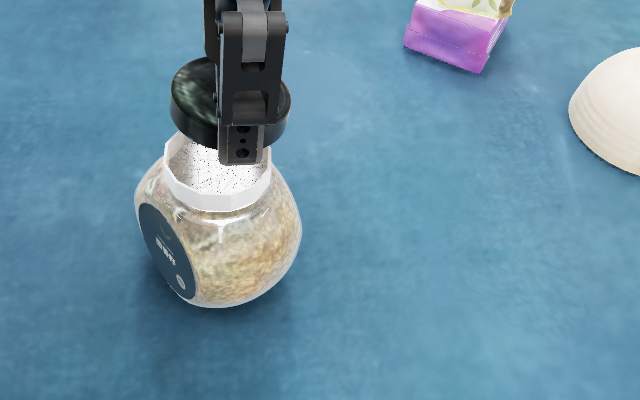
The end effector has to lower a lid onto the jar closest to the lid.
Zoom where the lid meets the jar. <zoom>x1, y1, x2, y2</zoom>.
<zoom>90, 10, 330, 250</zoom>
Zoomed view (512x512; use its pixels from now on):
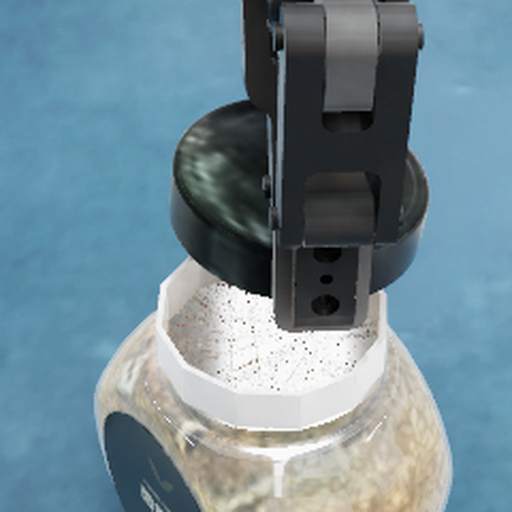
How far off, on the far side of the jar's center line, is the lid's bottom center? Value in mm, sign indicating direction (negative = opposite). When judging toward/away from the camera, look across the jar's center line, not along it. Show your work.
Bottom at [296, 219], jar at [272, 310]
Gap along the axis ≈ 5.8 mm
Pushed straight on, it lands at [295, 236]
Its miss has a component of 74.8 px farther from the camera
Scale that way ≈ 2.8 px/mm
Offset = 74.8 / 2.8 = 26.7 mm
Answer: 26.7
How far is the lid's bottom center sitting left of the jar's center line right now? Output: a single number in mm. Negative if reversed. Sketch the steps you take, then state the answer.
Bottom at [296, 219], jar at [272, 310]
Gap along the axis ≈ 5.8 mm
Pushed straight on, it lands at [295, 236]
Its miss has a component of 22.1 px right
Scale that way ≈ 4.07 px/mm
Offset = 22.1 / 4.07 = 5.4 mm
Answer: -5.4
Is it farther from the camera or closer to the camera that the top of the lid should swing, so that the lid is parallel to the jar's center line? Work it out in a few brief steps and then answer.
Bottom at [296, 219]
10 mm back along its center line: [301, 187]
If it were straight, that would be at [296, 188]
The difference has a component of 1.0 px farther from the camera
At about 2.67 px/mm, that's 1.0 / 2.67 = 0.4 mm
Its top leans asin(0.4 / 10) = 2° that way, so its bottom points closer to the camera
Answer: closer
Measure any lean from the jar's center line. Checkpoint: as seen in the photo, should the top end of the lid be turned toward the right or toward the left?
left
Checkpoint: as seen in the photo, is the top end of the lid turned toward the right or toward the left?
right
